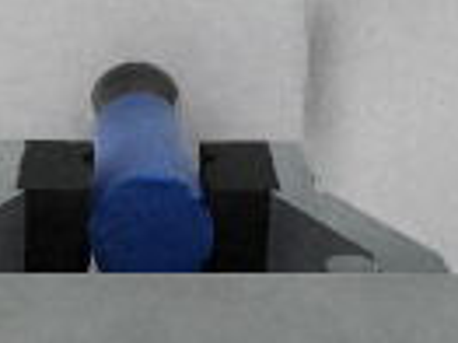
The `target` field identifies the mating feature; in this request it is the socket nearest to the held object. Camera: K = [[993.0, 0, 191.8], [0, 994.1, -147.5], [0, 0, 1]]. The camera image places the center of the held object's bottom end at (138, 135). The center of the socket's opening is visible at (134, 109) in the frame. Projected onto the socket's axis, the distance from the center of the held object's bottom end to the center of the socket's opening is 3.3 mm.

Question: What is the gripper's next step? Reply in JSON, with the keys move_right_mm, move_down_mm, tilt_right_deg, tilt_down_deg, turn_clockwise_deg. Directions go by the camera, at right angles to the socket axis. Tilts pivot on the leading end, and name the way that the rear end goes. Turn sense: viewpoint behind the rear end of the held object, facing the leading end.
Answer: {"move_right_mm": -0.6, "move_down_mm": -4.0, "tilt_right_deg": 0, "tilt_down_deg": -1, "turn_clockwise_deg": 0}
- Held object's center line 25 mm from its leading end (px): (143, 177)
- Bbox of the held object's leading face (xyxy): [92, 90, 183, 181]
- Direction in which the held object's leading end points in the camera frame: [-0.09, 0.03, 1.00]
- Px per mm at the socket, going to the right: 5.5
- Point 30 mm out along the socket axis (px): (140, 151)
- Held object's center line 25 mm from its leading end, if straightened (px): (143, 175)
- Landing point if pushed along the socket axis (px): (137, 131)
